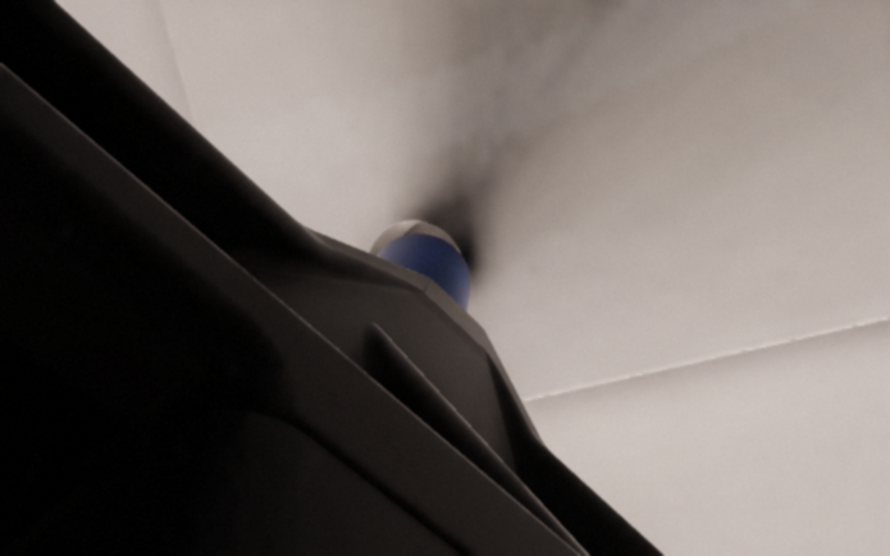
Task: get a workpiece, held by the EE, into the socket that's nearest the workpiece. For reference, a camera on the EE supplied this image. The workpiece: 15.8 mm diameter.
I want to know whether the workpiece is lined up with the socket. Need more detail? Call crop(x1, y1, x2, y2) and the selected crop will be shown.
crop(300, 180, 540, 420)
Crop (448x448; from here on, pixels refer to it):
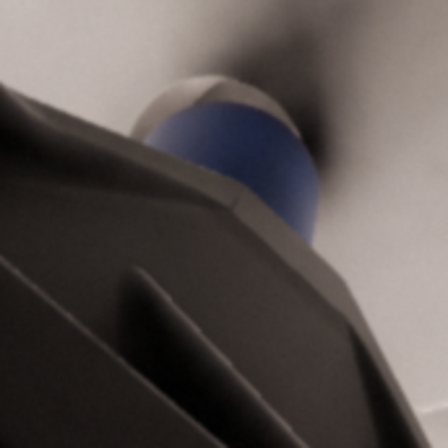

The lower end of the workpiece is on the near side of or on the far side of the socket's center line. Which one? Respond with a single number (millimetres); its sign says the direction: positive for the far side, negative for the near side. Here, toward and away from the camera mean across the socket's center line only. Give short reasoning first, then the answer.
Leading end at [225, 189], socket at [213, 173]
Gap along the axis ≈ 5.3 mm
Pushed straight in, it lands at [244, 182]
Its miss has a component of 26.4 px to the near side
Scale that way ≈ 10.91 px/mm
Offset = 26.4 / 10.91 = 2.4 mm
Answer: -2.4

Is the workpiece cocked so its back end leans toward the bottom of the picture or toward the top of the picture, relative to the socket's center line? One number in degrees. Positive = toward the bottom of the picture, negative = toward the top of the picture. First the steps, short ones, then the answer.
Leading end at [225, 189]
10 mm back along its center line: [211, 234]
If it were straight, that would be at [185, 202]
The difference has a component of 38.6 px toward the bottom of the picture
At about 12.77 px/mm, that's 38.6 / 12.77 = 3.0 mm
Its back end leans asin(3.0 / 10) = 17° that way, so its leading end points toward the top of the picture
Answer: 17

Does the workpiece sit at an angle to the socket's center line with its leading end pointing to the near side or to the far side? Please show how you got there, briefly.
Leading end at [225, 189]
10 mm back along its center line: [211, 234]
If it were straight, that would be at [185, 202]
The difference has a component of 12.2 px to the near side
At about 12.05 px/mm, that's 12.2 / 12.05 = 1.0 mm
Its back end leans asin(1.0 / 10) = 6° that way, so its leading end points to the far side
Answer: far side

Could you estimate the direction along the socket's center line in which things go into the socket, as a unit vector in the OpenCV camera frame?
[0.28, -0.10, 0.95]

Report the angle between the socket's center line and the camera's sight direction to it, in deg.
19 deg
